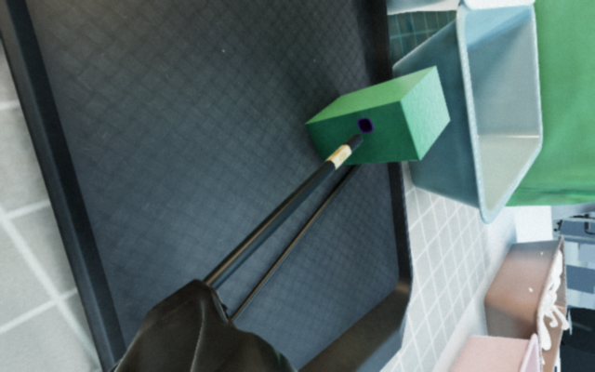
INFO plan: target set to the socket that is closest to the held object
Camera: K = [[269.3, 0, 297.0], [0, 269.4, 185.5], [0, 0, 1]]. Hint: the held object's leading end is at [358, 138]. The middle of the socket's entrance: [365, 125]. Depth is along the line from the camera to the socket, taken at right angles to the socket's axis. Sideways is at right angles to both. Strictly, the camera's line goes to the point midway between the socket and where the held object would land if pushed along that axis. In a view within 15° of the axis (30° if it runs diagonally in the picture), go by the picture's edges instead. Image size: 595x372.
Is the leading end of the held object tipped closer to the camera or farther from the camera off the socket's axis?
farther
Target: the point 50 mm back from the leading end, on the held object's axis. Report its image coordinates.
[318, 177]
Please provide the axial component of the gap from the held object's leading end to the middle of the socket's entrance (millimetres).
14.5 mm
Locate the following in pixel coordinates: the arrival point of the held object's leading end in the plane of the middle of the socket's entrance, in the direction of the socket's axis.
[368, 127]
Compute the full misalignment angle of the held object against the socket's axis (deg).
6 degrees
